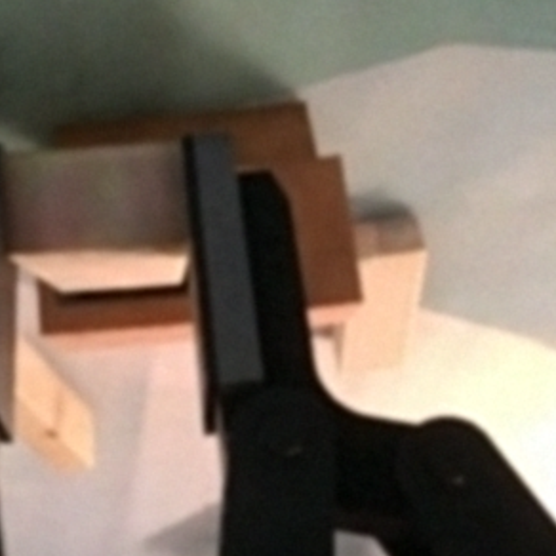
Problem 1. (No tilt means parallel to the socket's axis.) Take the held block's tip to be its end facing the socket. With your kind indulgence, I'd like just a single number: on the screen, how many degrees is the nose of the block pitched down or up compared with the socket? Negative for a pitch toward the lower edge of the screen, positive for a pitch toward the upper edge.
+5°

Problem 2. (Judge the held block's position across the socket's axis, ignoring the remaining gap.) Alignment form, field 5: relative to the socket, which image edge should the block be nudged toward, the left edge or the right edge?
Right edge

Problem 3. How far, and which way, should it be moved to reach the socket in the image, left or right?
0.7 mm right

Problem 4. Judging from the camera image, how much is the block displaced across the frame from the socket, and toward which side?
0.7 mm toward the left

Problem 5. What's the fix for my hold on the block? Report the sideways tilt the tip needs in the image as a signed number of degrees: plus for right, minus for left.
3°

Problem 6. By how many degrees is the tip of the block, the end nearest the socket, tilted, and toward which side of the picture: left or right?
3° to the left

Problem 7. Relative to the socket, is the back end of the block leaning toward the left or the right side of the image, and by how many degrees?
Toward the right side, 3 degrees
